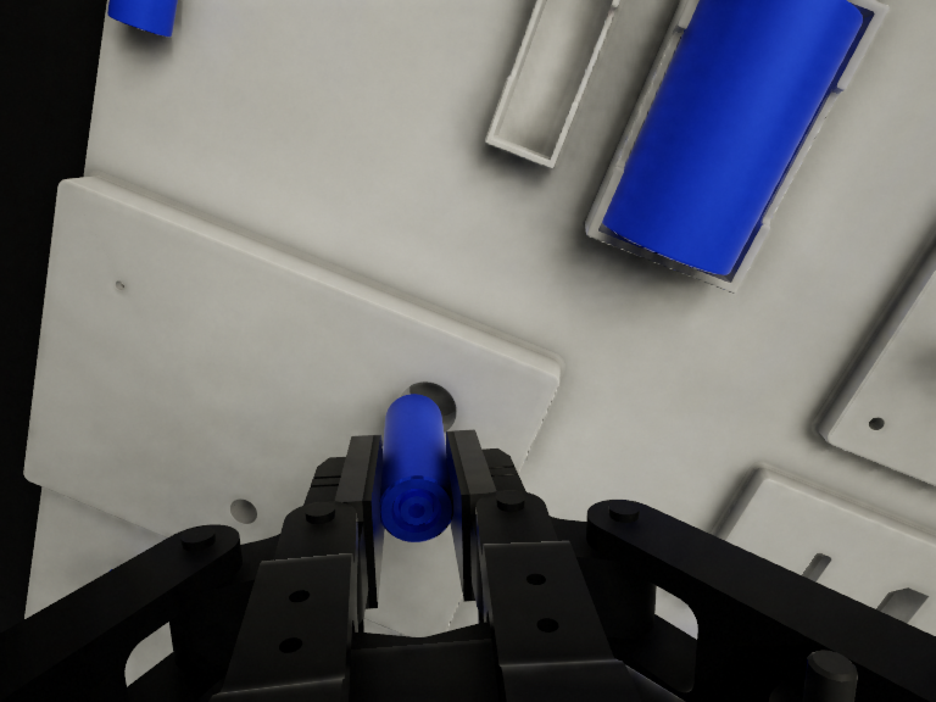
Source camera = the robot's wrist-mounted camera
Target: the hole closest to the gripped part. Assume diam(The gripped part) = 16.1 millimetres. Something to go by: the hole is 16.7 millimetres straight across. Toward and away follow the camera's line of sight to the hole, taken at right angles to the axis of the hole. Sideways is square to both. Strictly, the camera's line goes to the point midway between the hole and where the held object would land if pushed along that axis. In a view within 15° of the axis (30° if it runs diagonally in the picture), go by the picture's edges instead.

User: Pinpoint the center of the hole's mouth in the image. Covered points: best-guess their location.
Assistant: [427, 409]
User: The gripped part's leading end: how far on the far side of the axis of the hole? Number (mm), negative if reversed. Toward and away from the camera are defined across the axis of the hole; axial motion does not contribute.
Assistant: +3
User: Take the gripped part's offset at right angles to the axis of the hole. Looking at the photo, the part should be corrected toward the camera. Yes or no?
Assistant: Yes
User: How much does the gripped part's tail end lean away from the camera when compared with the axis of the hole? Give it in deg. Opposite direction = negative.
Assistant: -8
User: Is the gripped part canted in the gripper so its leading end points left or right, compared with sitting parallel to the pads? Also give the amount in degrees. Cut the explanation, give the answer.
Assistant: 0°
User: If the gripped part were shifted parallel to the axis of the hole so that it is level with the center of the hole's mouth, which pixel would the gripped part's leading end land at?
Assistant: [415, 415]
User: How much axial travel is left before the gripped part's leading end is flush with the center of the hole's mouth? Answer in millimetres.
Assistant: 3 mm
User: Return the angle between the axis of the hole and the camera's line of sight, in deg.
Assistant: 27°
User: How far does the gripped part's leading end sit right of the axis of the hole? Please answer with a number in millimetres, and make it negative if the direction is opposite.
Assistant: -2
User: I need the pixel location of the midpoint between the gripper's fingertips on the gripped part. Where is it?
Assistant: [416, 483]
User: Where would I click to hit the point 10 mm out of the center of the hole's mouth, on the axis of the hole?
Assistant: [419, 424]
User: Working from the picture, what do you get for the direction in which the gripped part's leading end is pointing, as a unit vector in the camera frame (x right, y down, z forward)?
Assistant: [-0.09, -0.29, 0.95]
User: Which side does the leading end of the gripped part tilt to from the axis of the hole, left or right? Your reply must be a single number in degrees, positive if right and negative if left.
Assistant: -11
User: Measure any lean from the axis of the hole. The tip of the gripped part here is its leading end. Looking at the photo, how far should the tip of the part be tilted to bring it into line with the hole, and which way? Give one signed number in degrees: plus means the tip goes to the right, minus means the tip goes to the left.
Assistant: 11°
